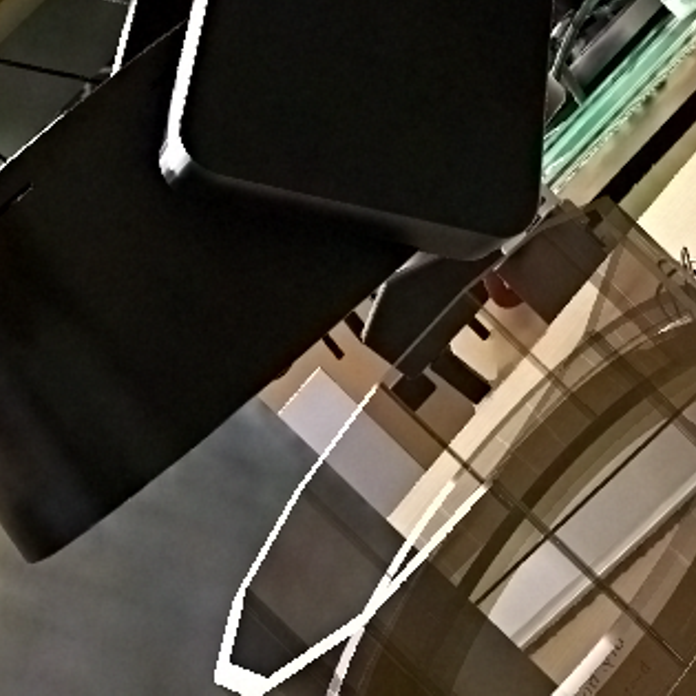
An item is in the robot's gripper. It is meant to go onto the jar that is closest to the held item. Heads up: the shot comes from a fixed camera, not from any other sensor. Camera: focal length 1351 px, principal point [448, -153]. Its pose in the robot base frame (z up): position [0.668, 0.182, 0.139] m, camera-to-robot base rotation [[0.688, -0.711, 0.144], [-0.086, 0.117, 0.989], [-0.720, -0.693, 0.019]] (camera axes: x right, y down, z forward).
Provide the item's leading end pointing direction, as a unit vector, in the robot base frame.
[-0.12, -0.10, -0.99]
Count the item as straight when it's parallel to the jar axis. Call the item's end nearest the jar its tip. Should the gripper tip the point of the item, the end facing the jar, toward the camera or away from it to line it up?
Away from it
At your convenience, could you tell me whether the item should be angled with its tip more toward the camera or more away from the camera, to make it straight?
Away
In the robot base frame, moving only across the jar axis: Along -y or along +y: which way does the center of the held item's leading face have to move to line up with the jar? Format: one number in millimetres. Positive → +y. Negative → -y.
-0.5
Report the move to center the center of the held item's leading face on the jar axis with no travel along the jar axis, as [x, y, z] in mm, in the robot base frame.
[0.0, -0.5, 0.0]
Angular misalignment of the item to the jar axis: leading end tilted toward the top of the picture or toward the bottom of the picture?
Down
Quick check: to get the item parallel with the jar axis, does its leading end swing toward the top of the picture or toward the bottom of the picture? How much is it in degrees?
7.5 degrees up
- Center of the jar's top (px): [423, 418]
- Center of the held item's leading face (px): [314, 310]
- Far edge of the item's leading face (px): [300, 300]
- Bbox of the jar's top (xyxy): [215, 198, 626, 693]
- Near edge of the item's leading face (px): [337, 325]
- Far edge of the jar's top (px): [380, 376]
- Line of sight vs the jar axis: 76.1 degrees
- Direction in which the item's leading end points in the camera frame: [0.64, 0.76, -0.13]
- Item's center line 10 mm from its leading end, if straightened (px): [219, 216]
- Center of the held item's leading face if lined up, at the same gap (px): [314, 312]
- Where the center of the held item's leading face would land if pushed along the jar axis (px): [423, 416]
